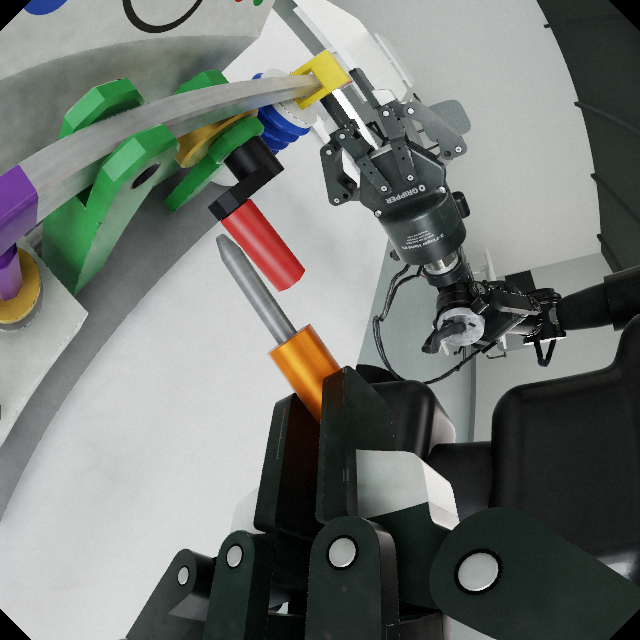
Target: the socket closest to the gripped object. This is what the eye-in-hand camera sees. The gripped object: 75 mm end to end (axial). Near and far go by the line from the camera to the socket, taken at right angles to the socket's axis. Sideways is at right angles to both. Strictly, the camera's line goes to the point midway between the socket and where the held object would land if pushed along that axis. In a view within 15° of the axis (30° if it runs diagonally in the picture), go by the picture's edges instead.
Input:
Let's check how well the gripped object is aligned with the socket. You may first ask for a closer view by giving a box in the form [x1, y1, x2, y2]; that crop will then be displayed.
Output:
[80, 130, 330, 380]
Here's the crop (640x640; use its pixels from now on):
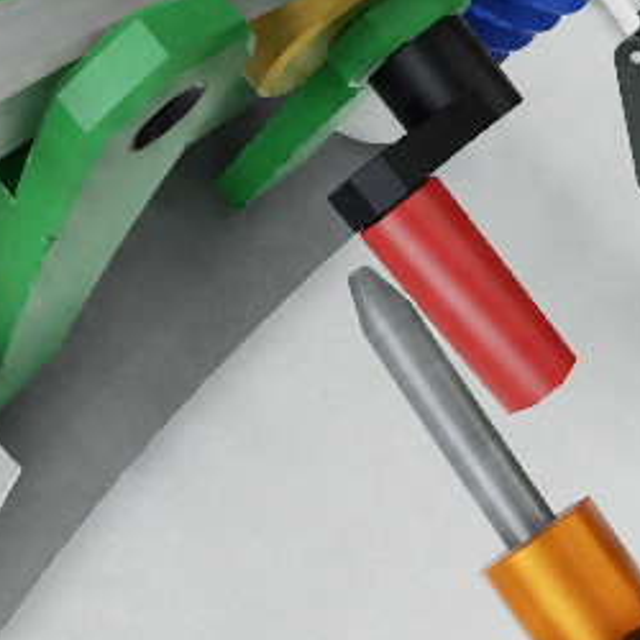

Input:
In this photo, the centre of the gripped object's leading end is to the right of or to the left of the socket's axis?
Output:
Right

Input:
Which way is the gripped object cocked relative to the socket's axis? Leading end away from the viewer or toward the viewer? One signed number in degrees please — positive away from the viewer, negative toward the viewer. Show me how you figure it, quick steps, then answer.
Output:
If it were straight, the gripped object would be seen about 95° from end-on
It's seen about 70° from end-on
Its tail end leans 95 - 70 = 25° toward the viewer, so its leading end points away from the viewer
So: 25

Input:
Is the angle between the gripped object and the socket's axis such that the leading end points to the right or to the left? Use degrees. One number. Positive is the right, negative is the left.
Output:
7
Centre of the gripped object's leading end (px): [358, 273]
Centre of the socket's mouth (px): [167, 117]
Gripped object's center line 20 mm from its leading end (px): [460, 428]
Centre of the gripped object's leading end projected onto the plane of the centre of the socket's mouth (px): [206, 85]
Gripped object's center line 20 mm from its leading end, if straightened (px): [472, 409]
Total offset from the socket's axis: 5.0 mm
